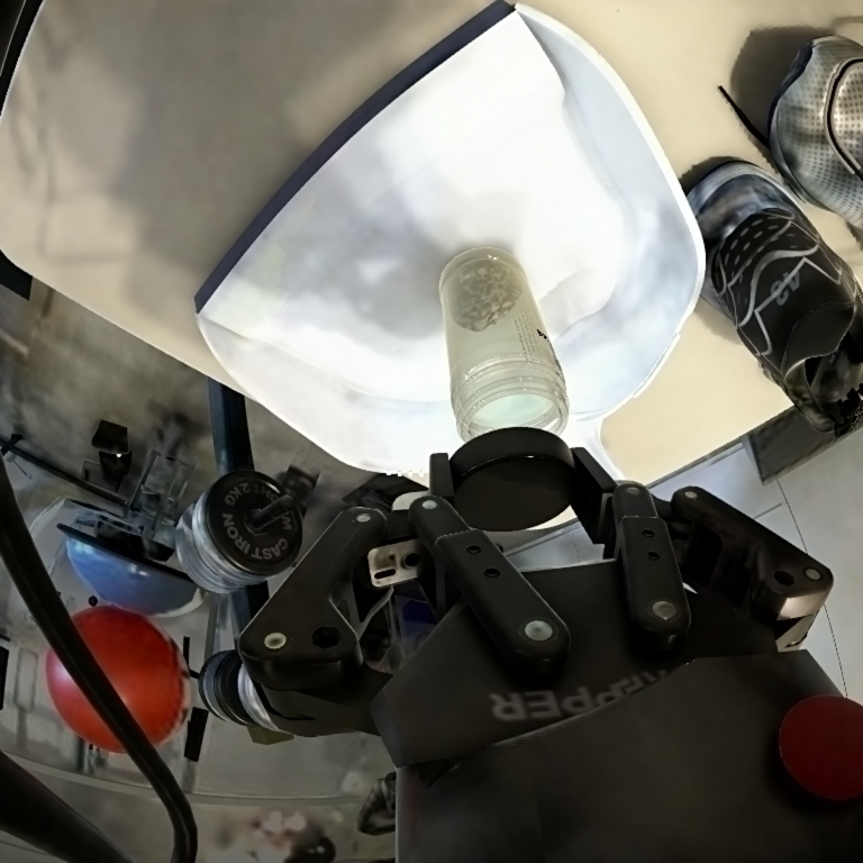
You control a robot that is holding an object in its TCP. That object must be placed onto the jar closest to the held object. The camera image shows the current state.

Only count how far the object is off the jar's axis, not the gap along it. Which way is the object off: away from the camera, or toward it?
away
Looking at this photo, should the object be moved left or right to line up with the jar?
It should be moved right.
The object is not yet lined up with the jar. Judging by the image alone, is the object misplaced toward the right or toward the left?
Toward the left
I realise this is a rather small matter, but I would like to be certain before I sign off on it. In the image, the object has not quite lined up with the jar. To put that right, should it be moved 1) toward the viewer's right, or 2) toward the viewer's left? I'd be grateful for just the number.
1
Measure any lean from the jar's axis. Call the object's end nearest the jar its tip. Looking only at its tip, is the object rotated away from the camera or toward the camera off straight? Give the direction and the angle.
Away from the camera, 6°
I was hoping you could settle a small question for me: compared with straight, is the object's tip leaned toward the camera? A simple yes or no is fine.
No
